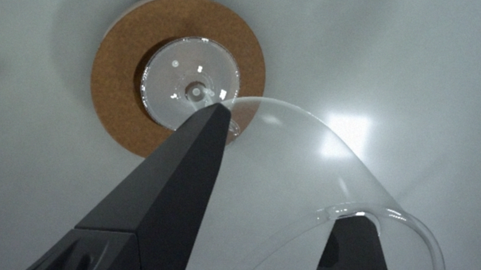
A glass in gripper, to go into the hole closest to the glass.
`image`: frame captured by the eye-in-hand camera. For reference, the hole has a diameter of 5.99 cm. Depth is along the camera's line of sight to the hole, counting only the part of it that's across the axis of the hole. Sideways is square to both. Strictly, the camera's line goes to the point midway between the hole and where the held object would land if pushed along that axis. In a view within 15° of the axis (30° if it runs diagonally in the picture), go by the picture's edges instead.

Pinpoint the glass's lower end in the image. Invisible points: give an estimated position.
(192, 85)
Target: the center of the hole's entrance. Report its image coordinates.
(183, 83)
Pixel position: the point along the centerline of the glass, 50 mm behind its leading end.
(212, 122)
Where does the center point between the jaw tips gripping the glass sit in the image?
(286, 166)
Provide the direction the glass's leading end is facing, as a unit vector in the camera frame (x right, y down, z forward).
[-0.26, -0.22, 0.94]
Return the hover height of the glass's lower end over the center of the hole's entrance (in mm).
16.2 mm
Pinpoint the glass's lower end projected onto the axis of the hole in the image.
(188, 92)
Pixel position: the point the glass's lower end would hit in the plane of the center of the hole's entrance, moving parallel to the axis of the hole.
(187, 76)
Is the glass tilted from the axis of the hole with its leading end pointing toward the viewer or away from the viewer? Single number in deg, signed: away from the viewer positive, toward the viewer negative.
0
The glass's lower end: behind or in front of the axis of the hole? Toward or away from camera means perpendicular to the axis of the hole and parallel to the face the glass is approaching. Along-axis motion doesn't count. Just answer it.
In front
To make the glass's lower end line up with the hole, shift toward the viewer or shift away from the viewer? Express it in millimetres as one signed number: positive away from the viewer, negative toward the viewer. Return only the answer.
3.0
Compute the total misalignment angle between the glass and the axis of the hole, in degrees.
0°
